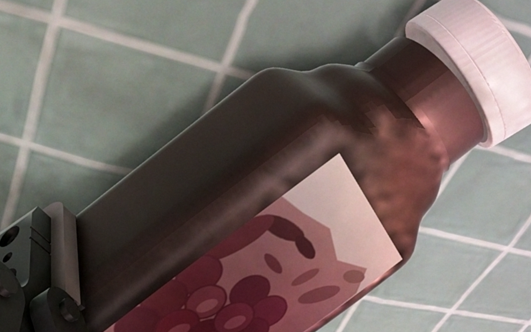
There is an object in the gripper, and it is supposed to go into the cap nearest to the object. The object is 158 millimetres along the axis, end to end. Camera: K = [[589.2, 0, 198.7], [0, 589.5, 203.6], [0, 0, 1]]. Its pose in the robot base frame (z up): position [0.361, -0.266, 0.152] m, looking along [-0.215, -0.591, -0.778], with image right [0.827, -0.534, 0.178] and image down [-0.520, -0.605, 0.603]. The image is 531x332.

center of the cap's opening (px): (446, 85)
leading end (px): (435, 91)
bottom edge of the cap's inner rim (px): (483, 143)
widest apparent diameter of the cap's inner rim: 135 px
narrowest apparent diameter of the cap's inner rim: 32 px
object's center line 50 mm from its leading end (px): (286, 205)
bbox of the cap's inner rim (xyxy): [409, 27, 487, 142]
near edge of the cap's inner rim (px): (462, 76)
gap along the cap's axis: 4.0 mm
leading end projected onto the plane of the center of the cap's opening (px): (448, 83)
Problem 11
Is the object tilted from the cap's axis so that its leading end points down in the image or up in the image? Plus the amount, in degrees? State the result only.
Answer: up, 6°
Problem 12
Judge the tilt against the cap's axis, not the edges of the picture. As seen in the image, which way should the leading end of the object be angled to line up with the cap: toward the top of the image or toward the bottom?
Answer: bottom
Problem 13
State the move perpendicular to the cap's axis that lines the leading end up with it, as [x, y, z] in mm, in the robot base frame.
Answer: [0.0, -2.6, -2.6]
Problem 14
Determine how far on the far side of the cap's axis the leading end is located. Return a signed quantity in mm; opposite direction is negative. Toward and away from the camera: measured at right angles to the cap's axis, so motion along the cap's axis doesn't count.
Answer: -3.6
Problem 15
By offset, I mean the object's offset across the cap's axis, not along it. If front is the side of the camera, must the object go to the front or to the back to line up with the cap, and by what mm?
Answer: To the back, 3.6 mm.
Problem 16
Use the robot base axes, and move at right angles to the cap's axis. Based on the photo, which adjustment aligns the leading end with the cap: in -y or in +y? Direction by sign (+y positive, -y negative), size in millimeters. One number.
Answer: -2.6
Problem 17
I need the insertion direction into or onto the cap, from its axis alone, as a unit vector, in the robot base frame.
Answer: [1.00, 0.00, 0.00]
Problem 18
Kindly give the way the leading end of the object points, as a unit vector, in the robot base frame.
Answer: [0.99, -0.01, -0.17]
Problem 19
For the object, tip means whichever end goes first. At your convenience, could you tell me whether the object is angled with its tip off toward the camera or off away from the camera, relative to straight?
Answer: Away
